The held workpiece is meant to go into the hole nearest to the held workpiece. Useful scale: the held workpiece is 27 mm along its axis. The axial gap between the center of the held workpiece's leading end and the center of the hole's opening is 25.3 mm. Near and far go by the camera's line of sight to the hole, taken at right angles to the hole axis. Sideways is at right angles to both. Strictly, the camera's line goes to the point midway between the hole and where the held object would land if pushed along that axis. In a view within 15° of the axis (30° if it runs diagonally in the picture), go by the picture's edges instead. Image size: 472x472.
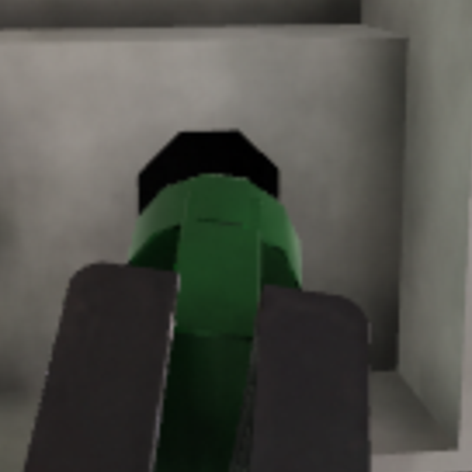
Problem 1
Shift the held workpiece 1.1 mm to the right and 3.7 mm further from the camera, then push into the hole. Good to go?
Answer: No. Swing the held workpiece's rear end 16 degrees to the right and 8 degrees nearer to the camera, pivoting on its leading end. Then make that move, and slide it straight in.

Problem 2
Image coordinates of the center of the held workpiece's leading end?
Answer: (216, 237)

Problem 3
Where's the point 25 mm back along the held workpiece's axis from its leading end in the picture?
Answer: (200, 400)

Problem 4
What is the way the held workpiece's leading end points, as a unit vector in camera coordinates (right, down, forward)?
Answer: [0.06, -0.43, 0.90]

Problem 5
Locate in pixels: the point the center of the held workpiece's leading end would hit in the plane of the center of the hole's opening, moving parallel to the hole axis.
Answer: (188, 180)

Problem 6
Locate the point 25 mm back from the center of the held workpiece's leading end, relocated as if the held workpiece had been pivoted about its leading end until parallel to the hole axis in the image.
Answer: (262, 327)

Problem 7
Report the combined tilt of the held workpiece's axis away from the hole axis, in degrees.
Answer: 18 degrees
